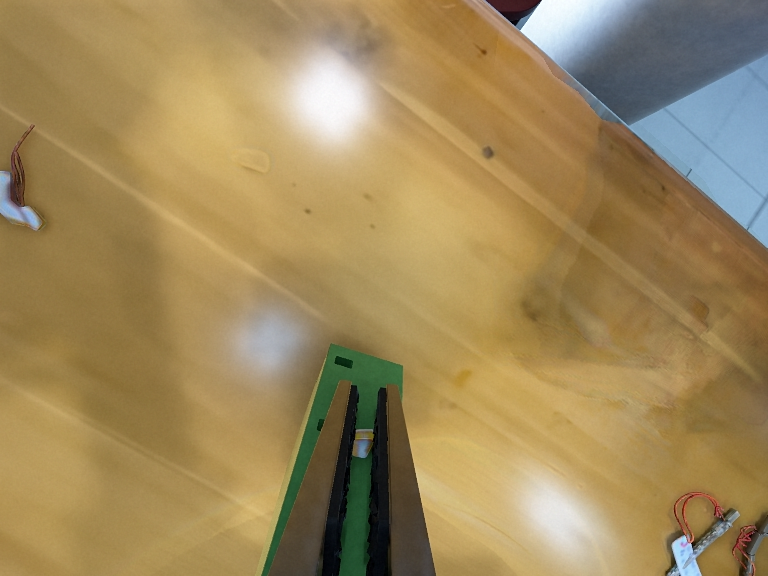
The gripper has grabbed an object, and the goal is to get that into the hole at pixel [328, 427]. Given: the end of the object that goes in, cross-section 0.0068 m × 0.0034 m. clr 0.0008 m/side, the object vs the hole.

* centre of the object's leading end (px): (359, 454)
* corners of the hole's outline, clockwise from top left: (319, 418), (340, 424), (338, 436), (316, 430)
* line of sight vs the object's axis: 26°
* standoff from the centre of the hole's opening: 2.3 mm
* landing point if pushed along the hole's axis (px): (357, 457)

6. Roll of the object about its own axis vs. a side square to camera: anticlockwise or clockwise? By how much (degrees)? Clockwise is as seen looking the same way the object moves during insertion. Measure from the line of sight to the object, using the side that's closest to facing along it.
12° anticlockwise

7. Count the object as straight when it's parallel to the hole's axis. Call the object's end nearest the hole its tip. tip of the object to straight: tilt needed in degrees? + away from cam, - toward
-7°

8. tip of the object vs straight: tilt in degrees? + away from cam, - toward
+7°

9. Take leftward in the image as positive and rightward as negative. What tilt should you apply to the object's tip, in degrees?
7°

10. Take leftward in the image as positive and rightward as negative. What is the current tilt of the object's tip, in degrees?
-7°

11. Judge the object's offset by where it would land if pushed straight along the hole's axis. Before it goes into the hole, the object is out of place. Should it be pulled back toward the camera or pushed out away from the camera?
Pushed out

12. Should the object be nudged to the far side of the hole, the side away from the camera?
Yes

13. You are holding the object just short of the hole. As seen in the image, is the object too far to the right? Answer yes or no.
Yes

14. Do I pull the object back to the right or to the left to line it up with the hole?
left
